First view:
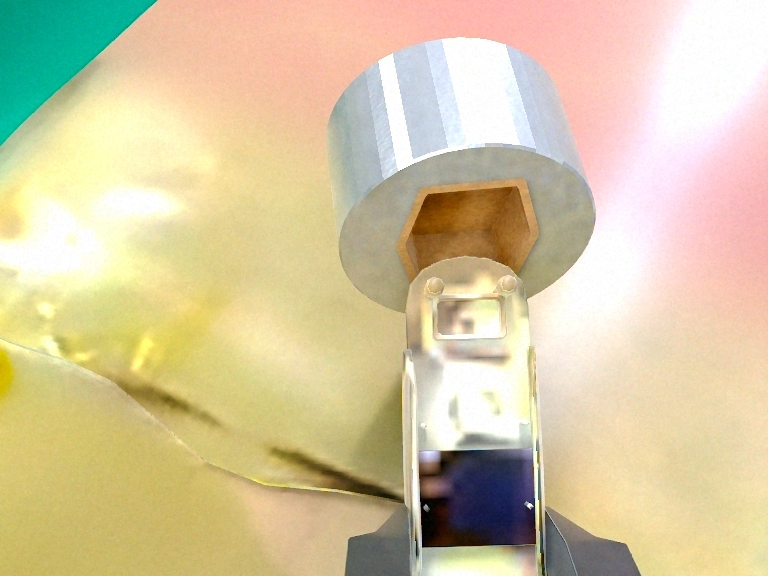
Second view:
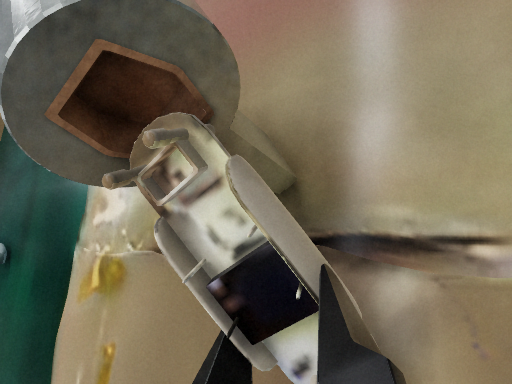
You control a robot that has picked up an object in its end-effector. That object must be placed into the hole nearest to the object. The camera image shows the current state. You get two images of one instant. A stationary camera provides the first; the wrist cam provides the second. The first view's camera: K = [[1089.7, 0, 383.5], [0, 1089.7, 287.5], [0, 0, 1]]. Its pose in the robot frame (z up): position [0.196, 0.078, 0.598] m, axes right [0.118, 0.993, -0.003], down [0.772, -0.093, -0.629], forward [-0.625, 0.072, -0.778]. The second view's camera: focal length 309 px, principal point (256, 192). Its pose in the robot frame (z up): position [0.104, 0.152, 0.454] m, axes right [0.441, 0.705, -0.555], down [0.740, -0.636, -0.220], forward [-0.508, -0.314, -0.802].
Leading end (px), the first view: (464, 256)
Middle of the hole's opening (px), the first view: (468, 240)
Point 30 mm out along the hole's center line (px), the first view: (491, 343)
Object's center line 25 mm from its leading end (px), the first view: (468, 364)
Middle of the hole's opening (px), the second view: (141, 114)
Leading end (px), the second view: (146, 127)
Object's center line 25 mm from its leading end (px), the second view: (203, 199)
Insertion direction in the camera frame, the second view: [-0.44, -0.74, 0.51]
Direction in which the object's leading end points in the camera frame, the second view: [-0.62, -0.79, -0.02]
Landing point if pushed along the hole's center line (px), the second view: (143, 119)
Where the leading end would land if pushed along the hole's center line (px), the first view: (462, 244)

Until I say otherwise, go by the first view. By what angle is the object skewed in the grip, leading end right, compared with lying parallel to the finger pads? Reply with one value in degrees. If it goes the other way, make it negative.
-3

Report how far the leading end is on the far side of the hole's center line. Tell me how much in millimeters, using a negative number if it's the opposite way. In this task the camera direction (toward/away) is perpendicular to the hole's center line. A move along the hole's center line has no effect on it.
1.2

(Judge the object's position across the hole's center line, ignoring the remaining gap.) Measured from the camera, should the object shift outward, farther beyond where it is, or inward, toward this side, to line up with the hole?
Inward

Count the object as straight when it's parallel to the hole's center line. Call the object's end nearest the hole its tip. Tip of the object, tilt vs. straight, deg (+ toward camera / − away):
31°

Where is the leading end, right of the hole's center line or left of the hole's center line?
Left

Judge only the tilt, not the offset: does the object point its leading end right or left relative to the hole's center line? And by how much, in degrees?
10° right

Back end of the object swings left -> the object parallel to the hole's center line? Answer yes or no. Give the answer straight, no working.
No

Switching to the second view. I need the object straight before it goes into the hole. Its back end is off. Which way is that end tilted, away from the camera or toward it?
Away from the camera.
